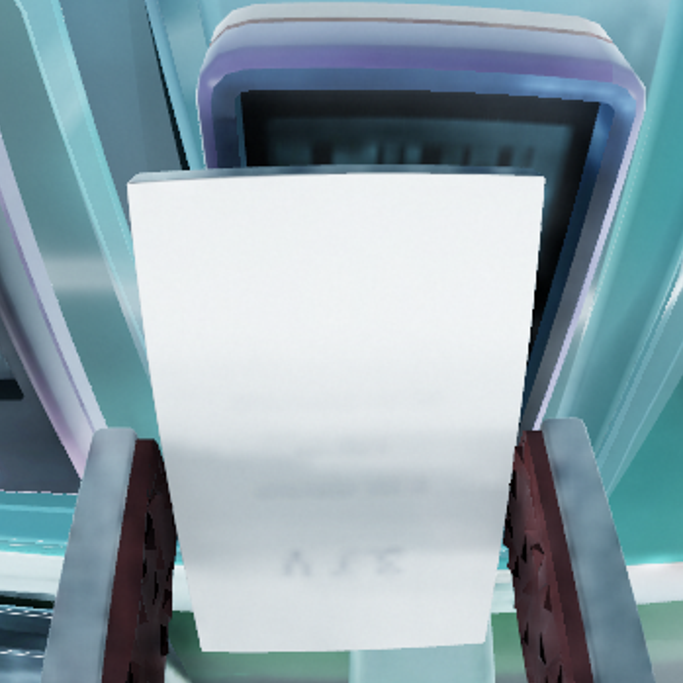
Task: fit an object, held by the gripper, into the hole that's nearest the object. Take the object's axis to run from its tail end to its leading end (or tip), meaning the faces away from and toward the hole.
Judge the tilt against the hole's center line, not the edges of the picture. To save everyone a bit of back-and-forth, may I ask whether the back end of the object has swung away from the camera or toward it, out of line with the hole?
Toward
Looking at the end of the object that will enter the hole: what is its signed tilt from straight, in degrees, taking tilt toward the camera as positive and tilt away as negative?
-23°
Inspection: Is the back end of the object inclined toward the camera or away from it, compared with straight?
The back end is inclined 23° toward the camera.
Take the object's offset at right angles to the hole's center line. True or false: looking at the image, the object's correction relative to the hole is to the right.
True
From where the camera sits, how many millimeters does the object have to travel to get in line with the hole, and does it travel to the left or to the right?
10.2 mm, to the right
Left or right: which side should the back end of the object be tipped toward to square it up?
Left
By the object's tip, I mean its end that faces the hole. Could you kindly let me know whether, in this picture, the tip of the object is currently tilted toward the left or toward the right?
The tip is tilted toward the left.
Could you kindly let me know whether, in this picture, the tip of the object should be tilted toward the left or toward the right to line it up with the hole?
The tip should be tilted toward the right.
